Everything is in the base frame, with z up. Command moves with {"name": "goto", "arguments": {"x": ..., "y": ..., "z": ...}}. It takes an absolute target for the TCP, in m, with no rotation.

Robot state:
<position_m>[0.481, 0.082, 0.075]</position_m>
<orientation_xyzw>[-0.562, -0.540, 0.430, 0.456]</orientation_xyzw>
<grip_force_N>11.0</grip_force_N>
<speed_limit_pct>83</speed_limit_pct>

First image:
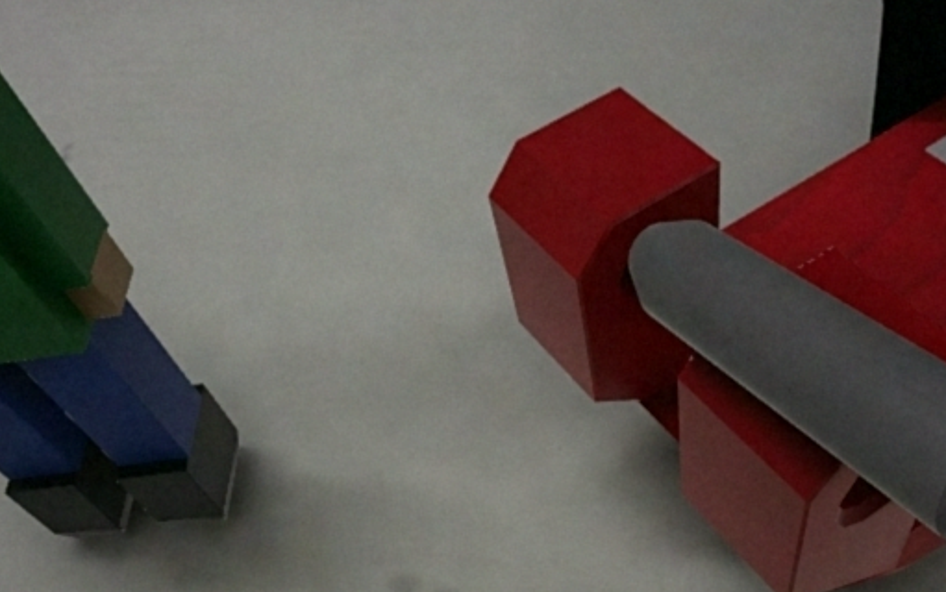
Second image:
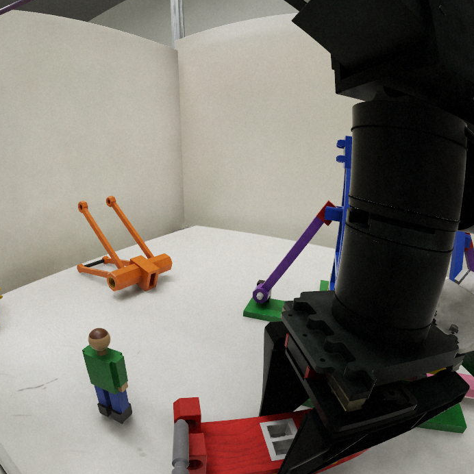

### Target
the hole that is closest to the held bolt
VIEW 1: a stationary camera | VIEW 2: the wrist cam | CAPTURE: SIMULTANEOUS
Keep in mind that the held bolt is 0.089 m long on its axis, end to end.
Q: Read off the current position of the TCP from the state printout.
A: [0.481, 0.082, 0.075]
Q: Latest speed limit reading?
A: 83%
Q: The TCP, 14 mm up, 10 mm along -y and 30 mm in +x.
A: {"name": "goto", "arguments": {"x": 0.511, "y": 0.072, "z": 0.089}}
